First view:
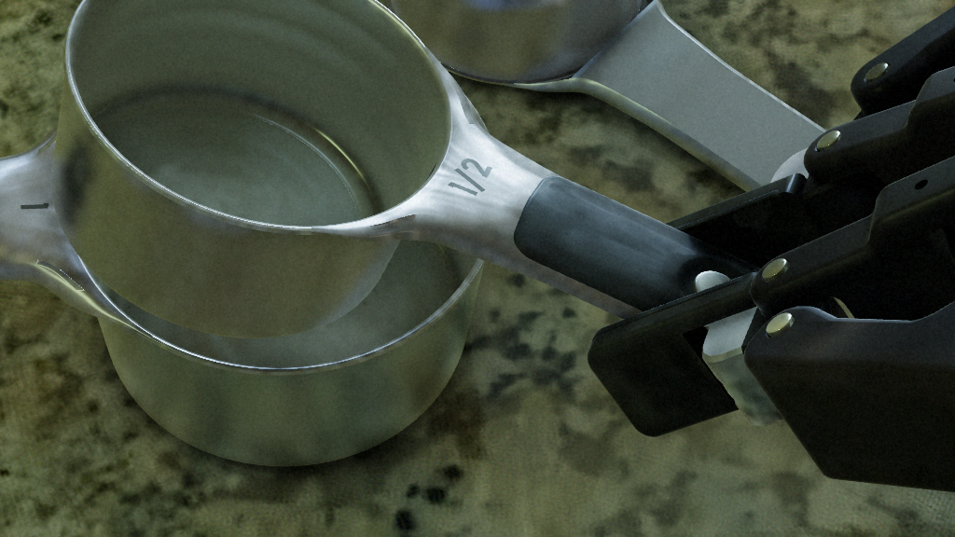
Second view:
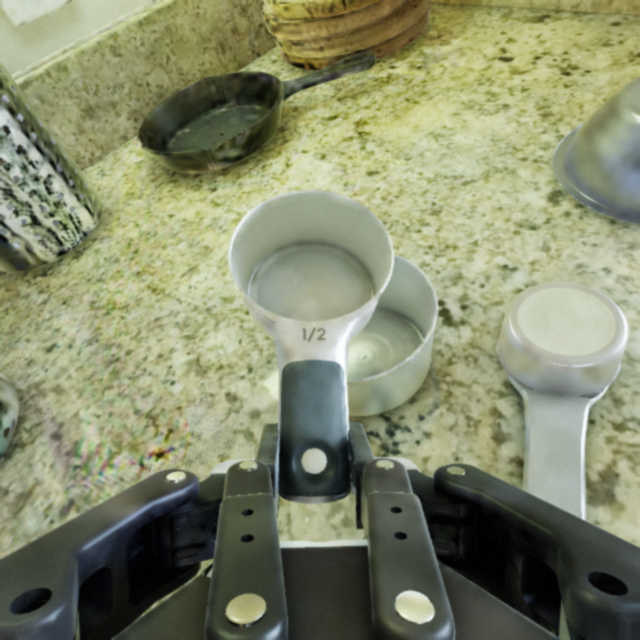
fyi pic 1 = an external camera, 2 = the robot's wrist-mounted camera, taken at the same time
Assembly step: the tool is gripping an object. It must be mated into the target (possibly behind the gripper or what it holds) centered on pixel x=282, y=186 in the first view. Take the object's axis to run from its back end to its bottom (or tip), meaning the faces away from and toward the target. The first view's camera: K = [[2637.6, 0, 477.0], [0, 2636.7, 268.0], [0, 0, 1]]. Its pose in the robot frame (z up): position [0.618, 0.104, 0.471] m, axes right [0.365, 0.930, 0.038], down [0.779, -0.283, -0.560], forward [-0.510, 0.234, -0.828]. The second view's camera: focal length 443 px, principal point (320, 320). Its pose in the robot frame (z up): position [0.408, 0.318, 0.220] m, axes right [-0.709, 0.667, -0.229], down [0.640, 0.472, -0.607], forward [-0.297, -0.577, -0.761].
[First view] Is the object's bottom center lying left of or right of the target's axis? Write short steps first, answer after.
Bottom at (221, 211), target at (282, 186)
Gap along the axis ≈ 11.9 mm
Pushed straight in, it lands at (223, 247)
Its miss has a component of 62.1 px left
Scale that way ≈ 5.12 px/mm
Offset = 62.1 / 5.12 = 12.1 mm
=> left
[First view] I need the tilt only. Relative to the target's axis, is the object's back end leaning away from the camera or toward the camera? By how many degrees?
away, 8°
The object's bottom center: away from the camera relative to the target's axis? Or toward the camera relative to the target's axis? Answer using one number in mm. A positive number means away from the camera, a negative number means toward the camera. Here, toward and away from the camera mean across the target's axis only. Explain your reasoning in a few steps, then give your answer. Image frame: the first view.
The first view: bottom at (221, 211), target at (282, 186)
The second view: bottom at (311, 292), target at (350, 308)
Let g be the gap along the axis, d the offset away from the first view's camera, and s the offset to the right in the first view
s ≈ -12.1 mm
In the first view it looks -4.4 mm out along the axis: 0.59 g + 0.81 d + 0.02 s = -4.4
In the second view it looks -16.9 mm across the axis (right is positive): 0.95 d + 0.3 s = -16.9
Solving: g = 12.1 mm, d = -14.0 mm
=> -14.0
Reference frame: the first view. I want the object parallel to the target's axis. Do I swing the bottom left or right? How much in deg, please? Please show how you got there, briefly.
Bottom at (221, 211)
30 mm back along its center line: (257, 100)
If it were straight, that would be at (214, 116)
The difference has a component of 44.4 px right
At about 5.52 px/mm, that's 44.4 / 5.52 = 8.0 mm
Its back end leans asin(8.0 / 30) = 15° that way, so its bottom points left
=> right, 15°
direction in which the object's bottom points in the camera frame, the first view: [-0.29, 0.66, 0.69]
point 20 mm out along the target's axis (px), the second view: (343, 282)
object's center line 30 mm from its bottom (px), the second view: (311, 257)
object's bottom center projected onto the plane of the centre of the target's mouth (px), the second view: (316, 307)
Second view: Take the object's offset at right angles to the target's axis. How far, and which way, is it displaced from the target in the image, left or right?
16.4 mm left
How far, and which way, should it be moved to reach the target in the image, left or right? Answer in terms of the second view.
16.4 mm right
